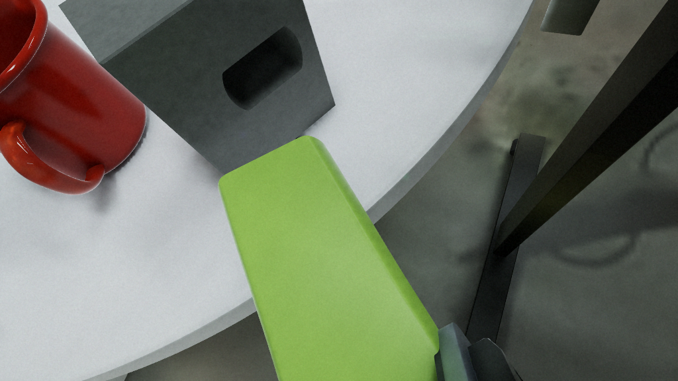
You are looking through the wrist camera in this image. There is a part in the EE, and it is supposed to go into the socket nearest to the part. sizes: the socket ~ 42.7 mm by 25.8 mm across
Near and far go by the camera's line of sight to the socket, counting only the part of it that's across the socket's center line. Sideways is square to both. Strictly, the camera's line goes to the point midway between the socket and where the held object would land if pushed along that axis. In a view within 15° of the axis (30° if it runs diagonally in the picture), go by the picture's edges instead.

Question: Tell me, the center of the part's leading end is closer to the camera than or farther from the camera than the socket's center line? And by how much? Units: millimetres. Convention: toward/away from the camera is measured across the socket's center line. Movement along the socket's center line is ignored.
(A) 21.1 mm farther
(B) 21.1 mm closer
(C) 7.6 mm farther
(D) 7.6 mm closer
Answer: B
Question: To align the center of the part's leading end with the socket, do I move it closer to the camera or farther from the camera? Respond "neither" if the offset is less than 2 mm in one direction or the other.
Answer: farther
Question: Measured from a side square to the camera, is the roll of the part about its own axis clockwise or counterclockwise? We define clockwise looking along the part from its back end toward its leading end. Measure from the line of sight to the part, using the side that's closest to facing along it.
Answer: counterclockwise
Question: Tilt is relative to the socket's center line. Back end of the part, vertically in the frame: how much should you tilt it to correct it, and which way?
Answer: 17°, up
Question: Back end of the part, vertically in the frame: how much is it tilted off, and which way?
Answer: 17°, down
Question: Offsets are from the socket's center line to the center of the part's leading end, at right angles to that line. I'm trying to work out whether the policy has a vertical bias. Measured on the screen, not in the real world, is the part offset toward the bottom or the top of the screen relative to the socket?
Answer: Bottom
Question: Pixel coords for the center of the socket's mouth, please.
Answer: (265, 70)
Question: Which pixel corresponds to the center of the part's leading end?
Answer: (274, 170)
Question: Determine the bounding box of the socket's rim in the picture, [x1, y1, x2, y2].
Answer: [222, 28, 302, 109]
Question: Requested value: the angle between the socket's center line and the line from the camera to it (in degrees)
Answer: 42
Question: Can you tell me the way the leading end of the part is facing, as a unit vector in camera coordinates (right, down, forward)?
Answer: [-0.43, -0.82, 0.37]
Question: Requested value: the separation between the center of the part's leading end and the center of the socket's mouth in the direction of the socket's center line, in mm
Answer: 59.1
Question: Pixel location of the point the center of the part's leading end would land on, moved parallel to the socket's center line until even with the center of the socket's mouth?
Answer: (195, 85)
